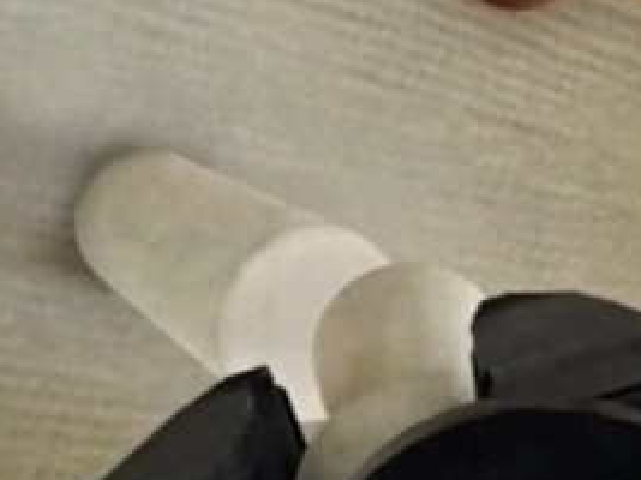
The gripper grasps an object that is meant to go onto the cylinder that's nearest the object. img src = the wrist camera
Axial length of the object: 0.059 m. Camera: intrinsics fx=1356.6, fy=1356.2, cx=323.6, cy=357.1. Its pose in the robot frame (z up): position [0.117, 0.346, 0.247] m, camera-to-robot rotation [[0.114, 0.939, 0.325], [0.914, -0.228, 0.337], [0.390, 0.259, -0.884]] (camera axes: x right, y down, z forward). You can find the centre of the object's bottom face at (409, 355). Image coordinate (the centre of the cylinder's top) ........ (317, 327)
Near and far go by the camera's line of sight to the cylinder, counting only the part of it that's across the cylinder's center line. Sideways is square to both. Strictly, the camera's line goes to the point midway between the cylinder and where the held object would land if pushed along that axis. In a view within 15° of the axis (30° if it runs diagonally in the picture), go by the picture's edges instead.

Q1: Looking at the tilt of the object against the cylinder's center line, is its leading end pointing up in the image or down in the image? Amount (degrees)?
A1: up, 14 deg
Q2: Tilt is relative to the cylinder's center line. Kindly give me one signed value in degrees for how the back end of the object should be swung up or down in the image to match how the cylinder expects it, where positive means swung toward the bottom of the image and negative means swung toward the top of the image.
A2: -14°
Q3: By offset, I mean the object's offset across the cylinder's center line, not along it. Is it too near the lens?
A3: Yes
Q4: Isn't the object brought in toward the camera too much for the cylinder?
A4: Yes
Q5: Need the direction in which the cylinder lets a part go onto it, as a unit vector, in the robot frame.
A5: [0.00, 0.00, -1.00]
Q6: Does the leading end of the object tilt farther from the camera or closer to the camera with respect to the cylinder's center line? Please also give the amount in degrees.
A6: farther, 23 deg
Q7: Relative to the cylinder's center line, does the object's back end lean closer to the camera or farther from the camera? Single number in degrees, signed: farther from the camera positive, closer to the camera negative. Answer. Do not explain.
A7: -23
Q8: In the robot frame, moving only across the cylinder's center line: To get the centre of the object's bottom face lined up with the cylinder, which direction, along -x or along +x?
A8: +x
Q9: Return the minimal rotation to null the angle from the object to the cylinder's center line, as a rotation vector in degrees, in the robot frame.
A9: [-26, 4, 0]
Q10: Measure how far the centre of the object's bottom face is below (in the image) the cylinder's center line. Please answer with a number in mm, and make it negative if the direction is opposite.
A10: -3.1
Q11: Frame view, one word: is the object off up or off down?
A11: up
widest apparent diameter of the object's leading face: 194 px
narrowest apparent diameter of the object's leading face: 185 px
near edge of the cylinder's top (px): (236, 279)
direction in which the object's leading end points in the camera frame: [0.06, -0.27, 0.96]
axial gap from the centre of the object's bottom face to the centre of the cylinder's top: 29.0 mm
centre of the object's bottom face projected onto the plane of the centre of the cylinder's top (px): (319, 303)
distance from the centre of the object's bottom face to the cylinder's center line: 3.5 mm
